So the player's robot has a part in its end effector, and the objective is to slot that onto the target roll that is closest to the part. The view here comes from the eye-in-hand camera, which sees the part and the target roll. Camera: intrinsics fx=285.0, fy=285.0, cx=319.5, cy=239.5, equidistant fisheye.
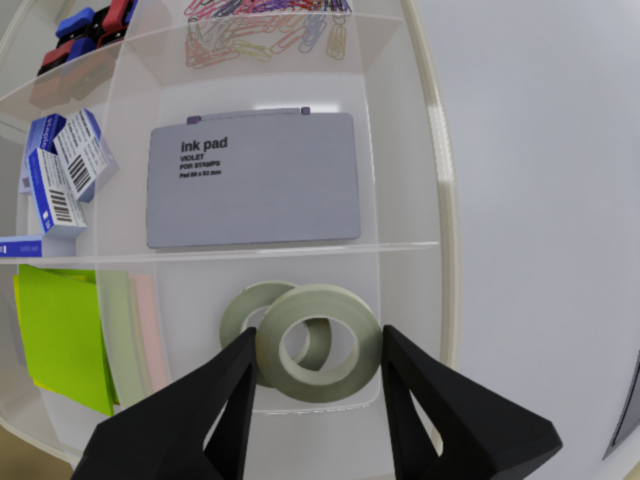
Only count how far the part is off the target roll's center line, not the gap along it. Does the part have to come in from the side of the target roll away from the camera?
No

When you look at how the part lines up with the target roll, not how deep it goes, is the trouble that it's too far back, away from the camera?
No
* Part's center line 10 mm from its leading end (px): [319, 352]
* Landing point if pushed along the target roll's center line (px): [317, 336]
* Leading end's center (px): [319, 341]
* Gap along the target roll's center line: 6.8 mm
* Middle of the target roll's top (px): [274, 338]
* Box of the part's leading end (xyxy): [258, 283, 378, 391]

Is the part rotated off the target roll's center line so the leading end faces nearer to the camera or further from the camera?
Nearer

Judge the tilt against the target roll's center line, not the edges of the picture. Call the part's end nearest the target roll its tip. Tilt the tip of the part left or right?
Left

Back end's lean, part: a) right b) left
b
